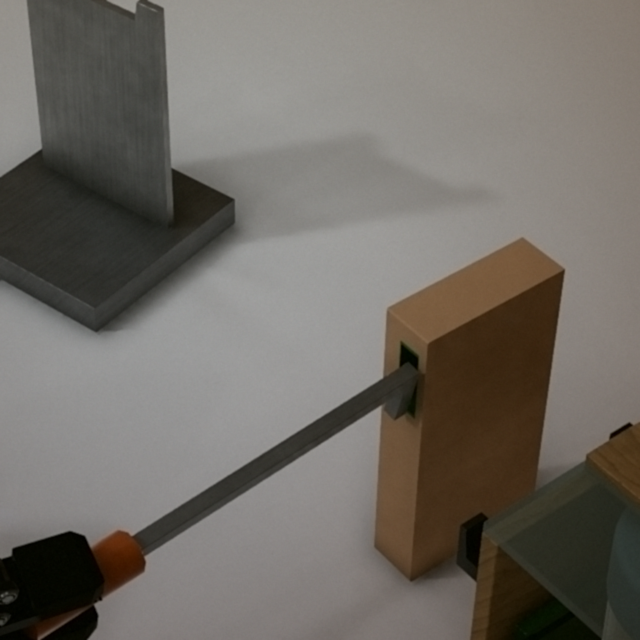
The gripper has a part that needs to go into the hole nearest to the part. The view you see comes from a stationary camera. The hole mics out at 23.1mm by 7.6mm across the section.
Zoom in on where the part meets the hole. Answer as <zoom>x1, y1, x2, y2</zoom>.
<zoom>150, 260, 440, 550</zoom>
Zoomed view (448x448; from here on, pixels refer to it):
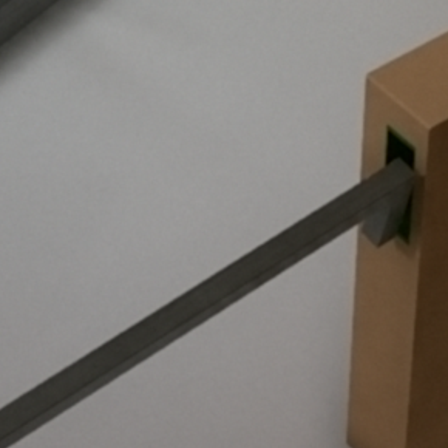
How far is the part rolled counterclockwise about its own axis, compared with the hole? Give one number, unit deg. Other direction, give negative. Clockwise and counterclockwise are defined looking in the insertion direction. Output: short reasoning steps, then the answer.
Across its leading end, its midline runs from (389, 188) to (407, 206)
Matched to the hole, that would run from (388, 190) to (407, 204)
So it's rolled about 13° clockwise
Answer: -13
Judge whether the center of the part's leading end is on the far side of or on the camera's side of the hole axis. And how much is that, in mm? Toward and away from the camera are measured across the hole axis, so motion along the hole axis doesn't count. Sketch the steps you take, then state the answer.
Leading end at (398, 197), hole at (398, 185)
Gap along the axis ≈ 1.6 mm
Pushed straight in, it lands at (404, 193)
Its miss has a component of 1.5 px towards the camera
Scale that way ≈ 2.62 px/mm
Offset = 1.5 / 2.62 = 0.6 mm
Answer: Camera's side, 0.6 mm
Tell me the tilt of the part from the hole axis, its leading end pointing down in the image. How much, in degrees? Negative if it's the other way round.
-3
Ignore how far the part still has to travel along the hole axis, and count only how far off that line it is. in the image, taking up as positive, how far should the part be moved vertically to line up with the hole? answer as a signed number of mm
+1.9 mm
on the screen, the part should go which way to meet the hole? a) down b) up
b
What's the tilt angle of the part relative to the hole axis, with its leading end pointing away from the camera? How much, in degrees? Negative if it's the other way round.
1
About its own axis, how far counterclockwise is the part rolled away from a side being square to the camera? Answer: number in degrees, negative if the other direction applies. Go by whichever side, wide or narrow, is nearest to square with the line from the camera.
22
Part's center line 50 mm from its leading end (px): (193, 327)
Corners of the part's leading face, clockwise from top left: (399, 156), (417, 174), (396, 237), (379, 219)
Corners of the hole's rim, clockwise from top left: (387, 129), (414, 151), (408, 240), (382, 218)
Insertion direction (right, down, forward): [0.79, -0.40, 0.46]
